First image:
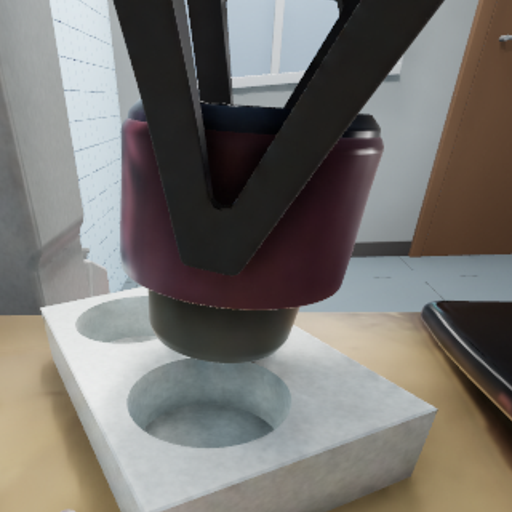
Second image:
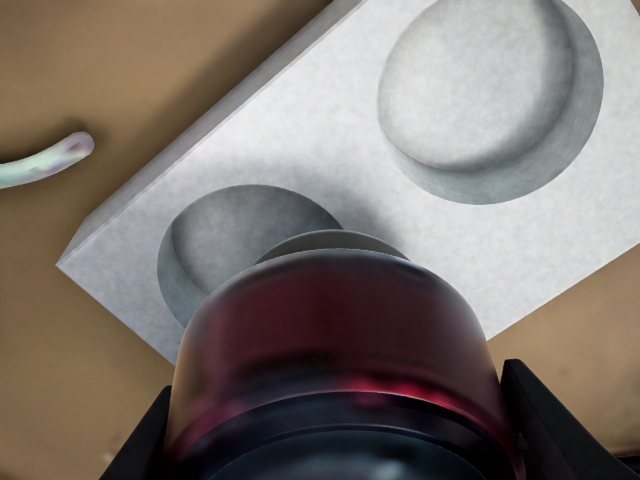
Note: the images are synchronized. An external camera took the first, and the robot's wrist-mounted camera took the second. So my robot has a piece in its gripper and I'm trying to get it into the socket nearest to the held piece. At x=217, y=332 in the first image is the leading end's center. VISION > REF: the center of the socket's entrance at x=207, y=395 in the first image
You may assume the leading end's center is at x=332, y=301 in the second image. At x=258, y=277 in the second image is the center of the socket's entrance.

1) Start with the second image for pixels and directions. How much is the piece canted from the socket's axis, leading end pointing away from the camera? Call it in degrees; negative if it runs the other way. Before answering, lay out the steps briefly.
Leading end at x=332, y=301
50 mm back along its center line: x=343, y=463
If it were straight, that would be at x=340, y=441
The difference has a component of 23.5 px farther from the camera
At about 3.83 px/mm, that's 23.5 / 3.83 = 6.1 mm
Its back end leans asin(6.1 / 50) = 7° that way, so its leading end points closer to the camera
Answer: -7
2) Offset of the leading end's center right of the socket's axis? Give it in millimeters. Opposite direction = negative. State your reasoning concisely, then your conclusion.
Leading end at x=332, y=301, socket at x=258, y=277
Gap along the axis ≈ 13.9 mm
Pushed straight in, it lands at x=330, y=273
Its miss has a component of 72.1 px right
Scale that way ≈ 3.67 px/mm
Offset = 72.1 / 3.67 = 19.6 mm
Answer: +19.6
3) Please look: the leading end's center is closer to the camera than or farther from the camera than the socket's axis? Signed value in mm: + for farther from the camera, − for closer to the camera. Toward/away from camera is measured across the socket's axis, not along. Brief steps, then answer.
The second image: leading end at x=332, y=301, socket at x=258, y=277
The first image: leading end at x=217, y=332, socket at x=207, y=395
Let g be the gap along the axis, d the offset away from the second image's camera, and s the offset to the right in the second image
s ≈ 19.6 mm
In the second image it looks 3.9 mm out along the axis: 0.51 g + 0.85 d - 0.08 s = 3.9
In the first image it looks 22.3 mm out along the axis: 0.83 g - 0.14 d + 0.54 s = 22.3
Solving: g = 13.8 mm, d = -1.8 mm
Answer: -1.8
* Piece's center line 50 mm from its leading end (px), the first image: x=241, y=171
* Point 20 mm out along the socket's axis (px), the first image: x=207, y=342
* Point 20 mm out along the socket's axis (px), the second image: x=253, y=318
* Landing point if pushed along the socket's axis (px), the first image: x=216, y=366
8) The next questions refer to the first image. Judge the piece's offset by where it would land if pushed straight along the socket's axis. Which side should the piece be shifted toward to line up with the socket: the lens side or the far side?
the lens side
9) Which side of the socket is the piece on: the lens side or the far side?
the far side
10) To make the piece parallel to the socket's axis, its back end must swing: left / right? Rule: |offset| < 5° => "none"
Left
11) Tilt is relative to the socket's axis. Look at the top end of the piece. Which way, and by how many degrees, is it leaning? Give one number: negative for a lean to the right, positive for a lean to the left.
-7°
